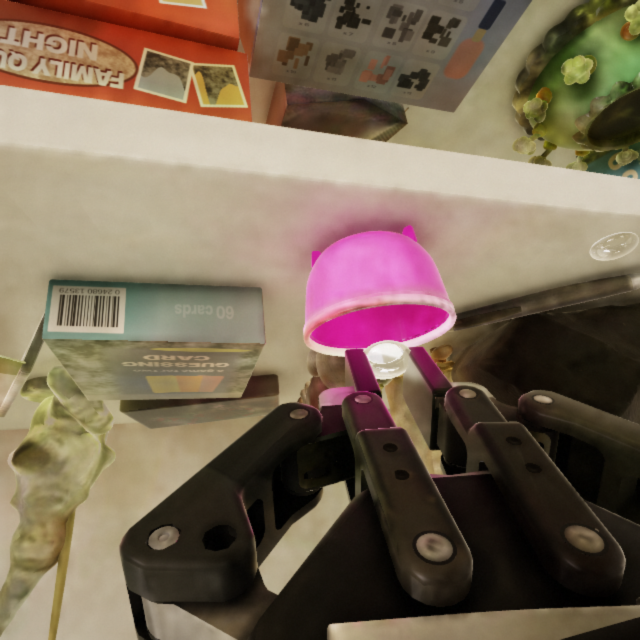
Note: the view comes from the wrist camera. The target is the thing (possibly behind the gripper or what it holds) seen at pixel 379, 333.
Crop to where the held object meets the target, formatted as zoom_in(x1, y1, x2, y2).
zoom_in(280, 180, 580, 480)
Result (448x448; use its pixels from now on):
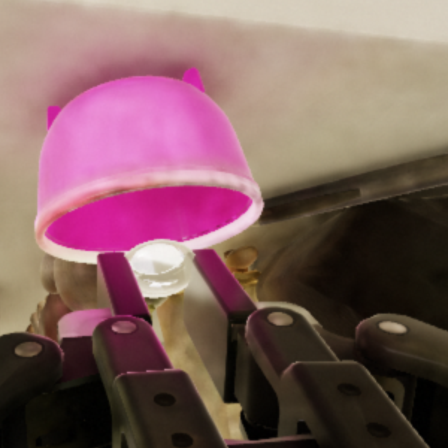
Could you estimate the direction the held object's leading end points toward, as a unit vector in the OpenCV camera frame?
[-0.06, -0.74, 0.67]
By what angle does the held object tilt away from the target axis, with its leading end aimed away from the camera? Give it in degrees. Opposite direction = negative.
+21
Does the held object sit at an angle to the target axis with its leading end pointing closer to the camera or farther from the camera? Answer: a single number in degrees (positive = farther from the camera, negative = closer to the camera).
+21
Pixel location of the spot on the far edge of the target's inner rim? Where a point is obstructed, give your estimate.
(153, 258)
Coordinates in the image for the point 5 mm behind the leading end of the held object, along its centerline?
(159, 275)
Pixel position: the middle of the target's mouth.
(148, 229)
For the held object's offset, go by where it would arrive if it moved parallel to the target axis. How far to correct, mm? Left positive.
0.6 mm
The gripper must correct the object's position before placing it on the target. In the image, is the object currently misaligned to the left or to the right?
To the right
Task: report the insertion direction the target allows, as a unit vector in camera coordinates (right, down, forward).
[-0.11, -0.93, 0.36]
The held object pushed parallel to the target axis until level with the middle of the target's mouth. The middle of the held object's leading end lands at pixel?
(150, 229)
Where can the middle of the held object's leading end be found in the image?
(155, 259)
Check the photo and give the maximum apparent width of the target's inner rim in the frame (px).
213
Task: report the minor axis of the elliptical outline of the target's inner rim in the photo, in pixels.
69
